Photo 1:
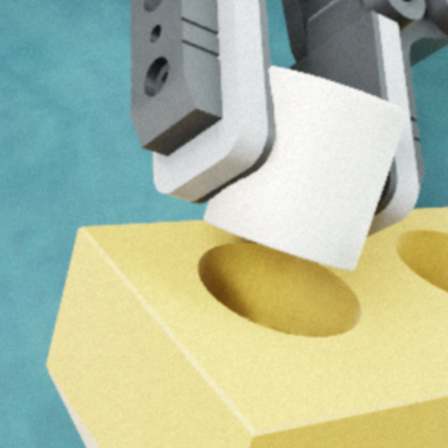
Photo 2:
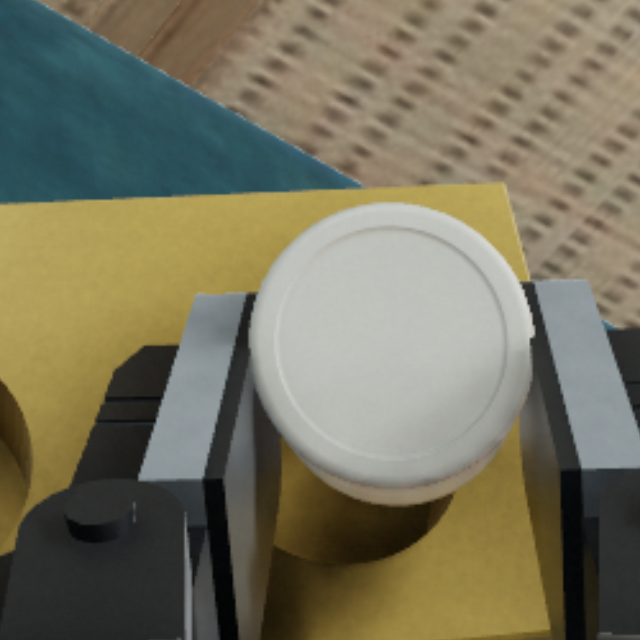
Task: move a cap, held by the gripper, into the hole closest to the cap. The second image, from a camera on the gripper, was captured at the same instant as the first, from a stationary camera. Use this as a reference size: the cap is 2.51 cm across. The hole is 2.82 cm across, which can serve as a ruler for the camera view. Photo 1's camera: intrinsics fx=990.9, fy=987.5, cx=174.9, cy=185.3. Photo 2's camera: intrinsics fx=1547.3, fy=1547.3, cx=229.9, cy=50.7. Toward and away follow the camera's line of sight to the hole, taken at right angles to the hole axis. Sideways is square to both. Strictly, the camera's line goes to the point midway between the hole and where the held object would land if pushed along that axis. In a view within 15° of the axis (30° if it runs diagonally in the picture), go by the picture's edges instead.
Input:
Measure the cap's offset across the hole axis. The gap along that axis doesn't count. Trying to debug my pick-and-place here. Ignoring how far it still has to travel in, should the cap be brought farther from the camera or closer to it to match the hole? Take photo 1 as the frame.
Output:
Farther
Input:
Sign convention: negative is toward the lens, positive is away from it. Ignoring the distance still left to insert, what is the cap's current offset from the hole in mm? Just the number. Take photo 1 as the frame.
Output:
-4
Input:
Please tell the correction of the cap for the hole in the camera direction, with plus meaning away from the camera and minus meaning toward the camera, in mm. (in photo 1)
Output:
+4 mm
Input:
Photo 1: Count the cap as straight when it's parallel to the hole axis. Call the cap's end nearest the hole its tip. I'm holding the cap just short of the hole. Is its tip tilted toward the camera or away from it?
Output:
Toward the camera.
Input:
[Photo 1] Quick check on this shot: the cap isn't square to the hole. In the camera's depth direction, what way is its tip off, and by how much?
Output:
Toward the camera, 22.0°
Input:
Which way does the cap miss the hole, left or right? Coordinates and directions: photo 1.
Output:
left
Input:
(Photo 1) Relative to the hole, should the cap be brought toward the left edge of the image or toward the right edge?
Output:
It should be brought toward the right edge.
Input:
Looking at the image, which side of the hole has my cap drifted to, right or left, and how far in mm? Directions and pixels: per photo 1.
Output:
Left, 2 mm
